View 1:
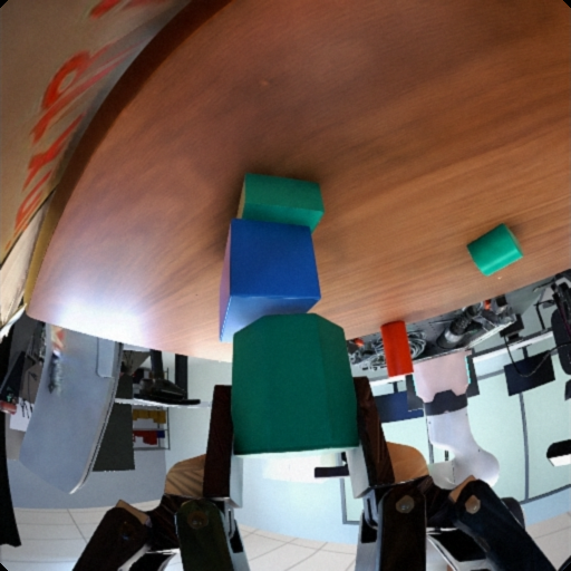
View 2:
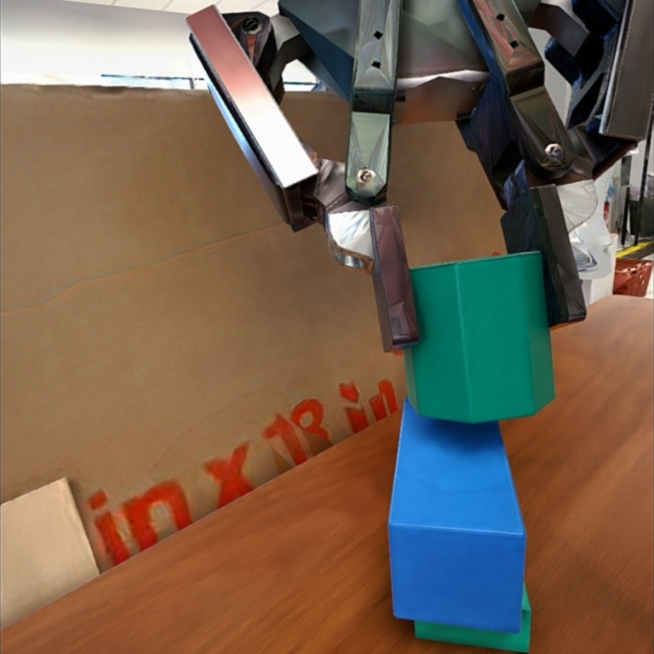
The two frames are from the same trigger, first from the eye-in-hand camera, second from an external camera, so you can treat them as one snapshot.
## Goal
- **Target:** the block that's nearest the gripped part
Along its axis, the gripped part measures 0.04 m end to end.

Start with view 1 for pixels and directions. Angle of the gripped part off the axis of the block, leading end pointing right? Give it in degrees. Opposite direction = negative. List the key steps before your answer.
Leading end at [288, 340]
30 mm back along its center line: [294, 424]
If it were straight, that would be at [295, 425]
The difference has a component of 2.0 px left
At about 3.08 px/mm, that's 2.0 / 3.08 = 0.6 mm
Its rear end leans asin(0.6 / 30) = 1° that way, so its leading end points right
=> 1

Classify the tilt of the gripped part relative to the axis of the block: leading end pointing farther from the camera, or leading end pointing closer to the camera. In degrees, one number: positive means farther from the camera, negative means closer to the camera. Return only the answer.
14

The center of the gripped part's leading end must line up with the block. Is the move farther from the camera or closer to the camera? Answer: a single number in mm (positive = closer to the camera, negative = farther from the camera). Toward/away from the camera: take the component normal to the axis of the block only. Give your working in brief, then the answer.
View 1: leading end at [288, 340], block at [259, 326]
View 2: leading end at [477, 401], block at [450, 447]
Let g be the gap along the axis, d the offset away from view 1's camera, and s the offset to the right in view 1
s ≈ 10.5 mm
In view 1 it looks 5.8 mm out along the axis: 0.96 g + 0.28 d - 0.01 s = 5.8
In view 2 it looks 13.4 mm out along the axis: 0.82 g - 0.55 d + 0.15 s = 13.4
Solving: g = 8.7 mm, d = -8.6 mm
=> -8.6
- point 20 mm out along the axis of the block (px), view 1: [262, 376]
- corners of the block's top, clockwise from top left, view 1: [229, 295], [323, 298], [276, 343], [219, 342]
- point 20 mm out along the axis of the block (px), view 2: [449, 382]
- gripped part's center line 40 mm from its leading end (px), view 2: [464, 262]
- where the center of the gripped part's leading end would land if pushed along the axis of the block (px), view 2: [477, 427]
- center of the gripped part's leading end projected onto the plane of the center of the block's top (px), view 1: [286, 317]

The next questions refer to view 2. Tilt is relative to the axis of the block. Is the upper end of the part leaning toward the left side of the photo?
Yes
